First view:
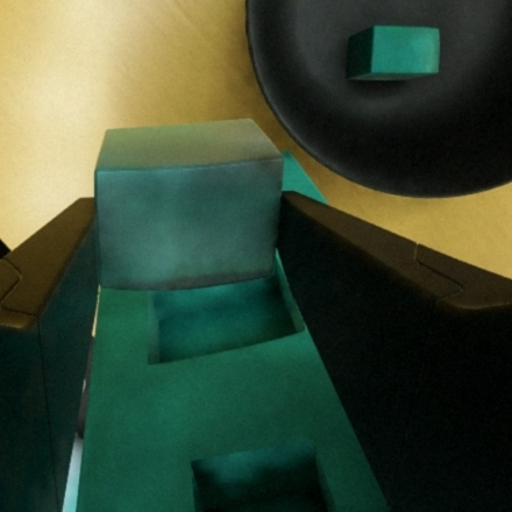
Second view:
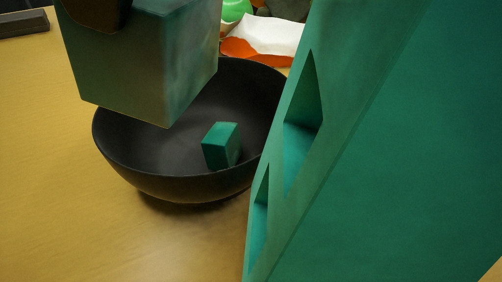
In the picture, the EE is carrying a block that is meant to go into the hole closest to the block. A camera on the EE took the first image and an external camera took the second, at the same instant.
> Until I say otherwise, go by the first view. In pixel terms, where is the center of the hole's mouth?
(217, 304)

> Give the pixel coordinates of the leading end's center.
(182, 253)

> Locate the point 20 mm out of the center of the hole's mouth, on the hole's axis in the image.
(205, 251)

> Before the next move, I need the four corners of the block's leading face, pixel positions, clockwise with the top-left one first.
(107, 226), (245, 219), (277, 288), (101, 296)

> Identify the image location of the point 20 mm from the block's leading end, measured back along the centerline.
(181, 180)

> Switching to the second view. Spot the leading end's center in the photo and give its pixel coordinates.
(202, 52)

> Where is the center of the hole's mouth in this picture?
(297, 121)

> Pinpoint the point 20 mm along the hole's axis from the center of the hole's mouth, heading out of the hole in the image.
(243, 109)

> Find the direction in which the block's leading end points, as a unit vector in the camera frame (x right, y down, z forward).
[0.95, 0.30, -0.10]

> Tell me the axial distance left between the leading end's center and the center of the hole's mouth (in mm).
35.4

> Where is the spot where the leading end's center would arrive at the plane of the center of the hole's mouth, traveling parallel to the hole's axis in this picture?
(320, 79)

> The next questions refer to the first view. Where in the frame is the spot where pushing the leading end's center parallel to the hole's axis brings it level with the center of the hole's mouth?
(208, 359)

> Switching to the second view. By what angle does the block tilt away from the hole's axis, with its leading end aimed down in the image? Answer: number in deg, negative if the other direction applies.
4

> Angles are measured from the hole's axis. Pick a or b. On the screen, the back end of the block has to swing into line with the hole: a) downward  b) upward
a

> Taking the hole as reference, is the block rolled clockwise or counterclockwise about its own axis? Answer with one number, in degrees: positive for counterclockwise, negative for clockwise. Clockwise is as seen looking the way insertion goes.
1

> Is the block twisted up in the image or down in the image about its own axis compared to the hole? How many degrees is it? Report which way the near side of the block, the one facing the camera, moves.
1° up

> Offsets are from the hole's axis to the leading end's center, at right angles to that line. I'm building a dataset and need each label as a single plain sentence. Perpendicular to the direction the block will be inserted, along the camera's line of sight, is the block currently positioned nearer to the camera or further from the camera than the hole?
It is positioned nearer to the camera.

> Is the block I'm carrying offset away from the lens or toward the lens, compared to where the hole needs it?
It's offset toward the lens.

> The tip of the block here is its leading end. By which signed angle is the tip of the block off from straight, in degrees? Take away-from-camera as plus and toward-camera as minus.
-11°

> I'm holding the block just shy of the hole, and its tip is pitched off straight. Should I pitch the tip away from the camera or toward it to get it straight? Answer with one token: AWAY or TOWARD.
AWAY

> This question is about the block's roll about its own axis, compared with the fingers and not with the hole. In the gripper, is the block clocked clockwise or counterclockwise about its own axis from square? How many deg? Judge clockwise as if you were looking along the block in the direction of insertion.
1° clockwise

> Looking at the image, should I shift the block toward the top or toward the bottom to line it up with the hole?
Shift it toward the bottom of the image.

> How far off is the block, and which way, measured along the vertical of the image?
14.7 mm toward the top

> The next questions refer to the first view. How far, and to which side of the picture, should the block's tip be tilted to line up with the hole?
12° to the right

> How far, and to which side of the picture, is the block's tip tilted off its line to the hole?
12° to the left
